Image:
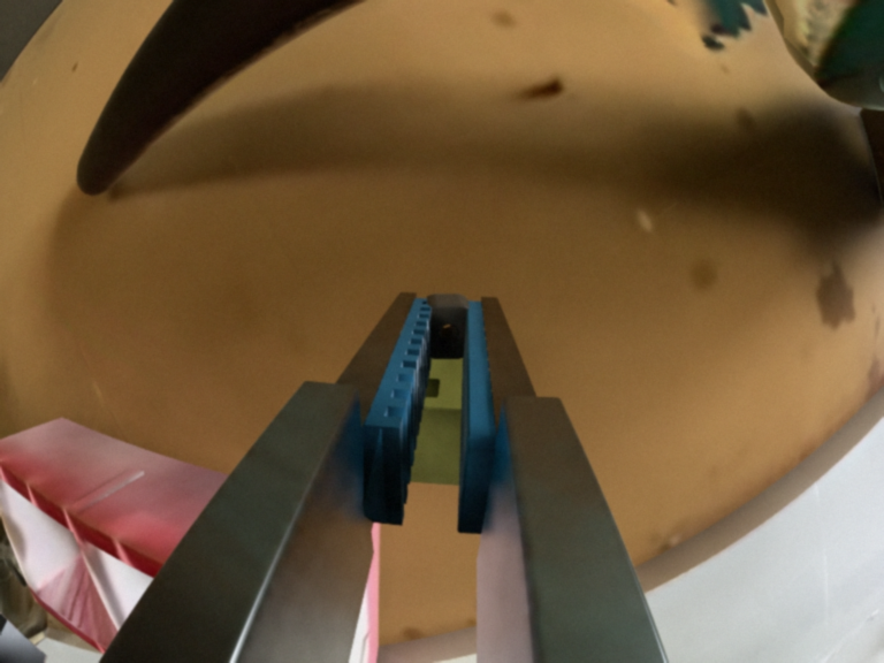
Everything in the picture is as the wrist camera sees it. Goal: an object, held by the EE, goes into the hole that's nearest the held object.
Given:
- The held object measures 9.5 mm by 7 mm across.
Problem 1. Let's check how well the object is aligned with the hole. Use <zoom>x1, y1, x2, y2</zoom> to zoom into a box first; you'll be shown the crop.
<zoom>360, 290, 570, 500</zoom>
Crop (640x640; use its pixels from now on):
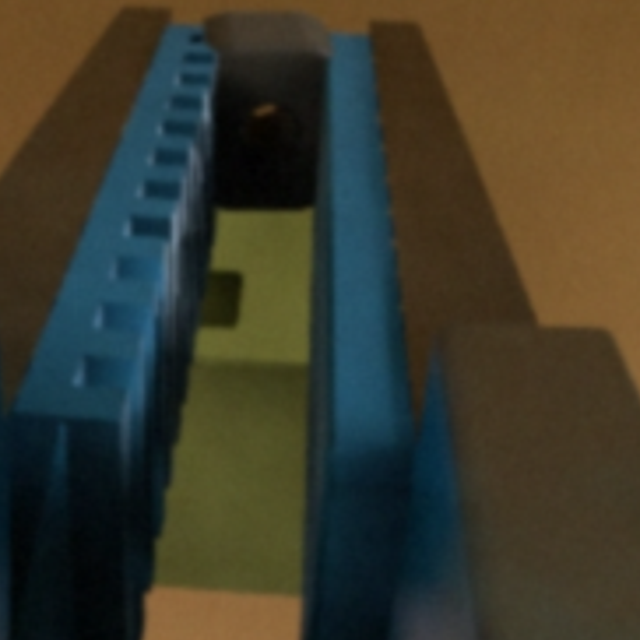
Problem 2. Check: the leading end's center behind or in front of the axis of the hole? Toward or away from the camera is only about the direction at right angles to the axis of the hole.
in front
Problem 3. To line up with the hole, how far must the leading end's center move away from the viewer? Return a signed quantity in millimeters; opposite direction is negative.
6.2
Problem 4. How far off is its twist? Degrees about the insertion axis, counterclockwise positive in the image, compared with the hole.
+8
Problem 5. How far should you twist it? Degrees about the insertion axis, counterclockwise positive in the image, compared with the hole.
-8
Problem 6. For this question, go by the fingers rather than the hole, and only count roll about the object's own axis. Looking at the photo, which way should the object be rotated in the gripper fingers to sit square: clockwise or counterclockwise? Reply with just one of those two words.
clockwise
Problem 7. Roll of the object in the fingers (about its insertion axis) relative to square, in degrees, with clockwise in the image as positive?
-8°
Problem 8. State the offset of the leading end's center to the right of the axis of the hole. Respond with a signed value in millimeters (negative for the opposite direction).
6.2
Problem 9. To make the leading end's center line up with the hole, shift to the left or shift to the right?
left
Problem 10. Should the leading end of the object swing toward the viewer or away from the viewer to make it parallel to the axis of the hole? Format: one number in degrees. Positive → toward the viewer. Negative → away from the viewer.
-2
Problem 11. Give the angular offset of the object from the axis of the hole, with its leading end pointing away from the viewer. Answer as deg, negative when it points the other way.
-2
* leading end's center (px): [260, 189]
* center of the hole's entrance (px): [177, 295]
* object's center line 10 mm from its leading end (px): [266, 60]
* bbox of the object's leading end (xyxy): [195, 166, 329, 214]
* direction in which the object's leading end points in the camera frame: [-0.04, 0.90, 0.44]
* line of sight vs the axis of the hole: 54°
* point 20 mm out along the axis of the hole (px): [176, 75]
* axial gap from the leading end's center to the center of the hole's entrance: 14.0 mm
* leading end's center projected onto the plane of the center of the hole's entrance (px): [254, 343]
